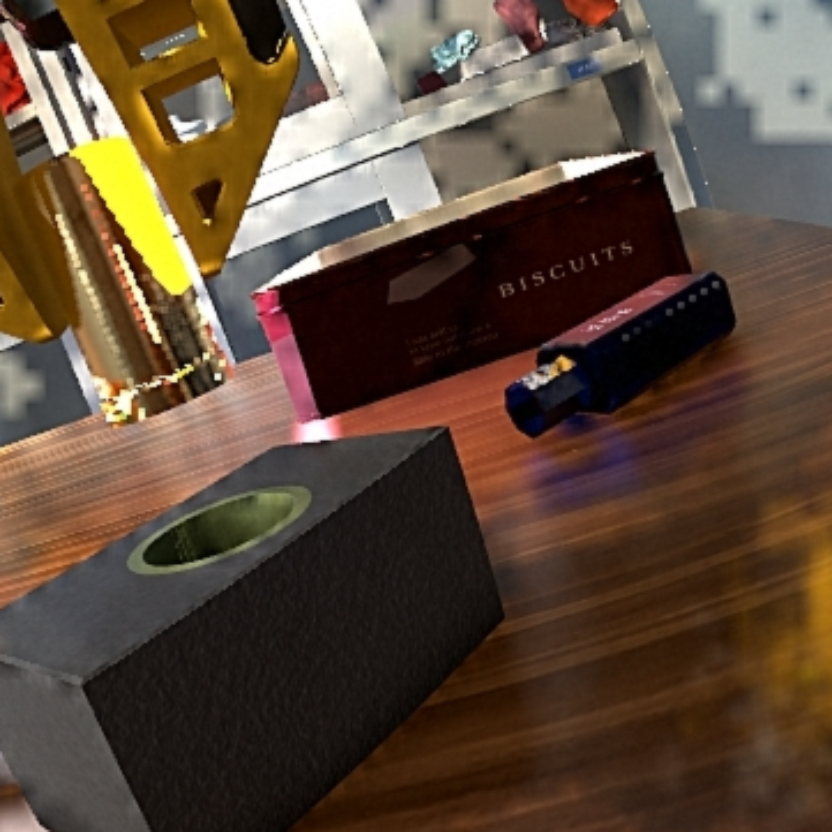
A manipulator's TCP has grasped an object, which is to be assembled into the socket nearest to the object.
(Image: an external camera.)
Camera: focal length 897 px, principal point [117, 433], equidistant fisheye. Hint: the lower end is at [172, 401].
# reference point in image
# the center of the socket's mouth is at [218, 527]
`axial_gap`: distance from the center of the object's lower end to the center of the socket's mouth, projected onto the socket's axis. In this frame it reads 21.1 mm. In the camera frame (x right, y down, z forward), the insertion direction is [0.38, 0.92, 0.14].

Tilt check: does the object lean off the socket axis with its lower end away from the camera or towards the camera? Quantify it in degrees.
towards, 1 degree
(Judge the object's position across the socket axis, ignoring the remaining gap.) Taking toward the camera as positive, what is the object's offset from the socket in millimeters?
-3.5 mm
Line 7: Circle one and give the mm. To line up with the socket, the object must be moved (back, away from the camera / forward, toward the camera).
Forward, toward the camera, 3.5 mm
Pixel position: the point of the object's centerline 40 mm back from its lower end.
[73, 169]
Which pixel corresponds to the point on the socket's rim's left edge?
[142, 557]
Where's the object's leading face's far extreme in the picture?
[169, 394]
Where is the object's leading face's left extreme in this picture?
[110, 427]
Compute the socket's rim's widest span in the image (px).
164 px
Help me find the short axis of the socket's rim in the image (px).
45 px
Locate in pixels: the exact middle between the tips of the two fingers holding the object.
[135, 302]
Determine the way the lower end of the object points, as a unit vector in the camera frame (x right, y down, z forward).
[0.39, 0.91, 0.12]
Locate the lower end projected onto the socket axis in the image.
[169, 405]
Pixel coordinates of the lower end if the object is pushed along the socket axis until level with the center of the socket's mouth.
[220, 520]
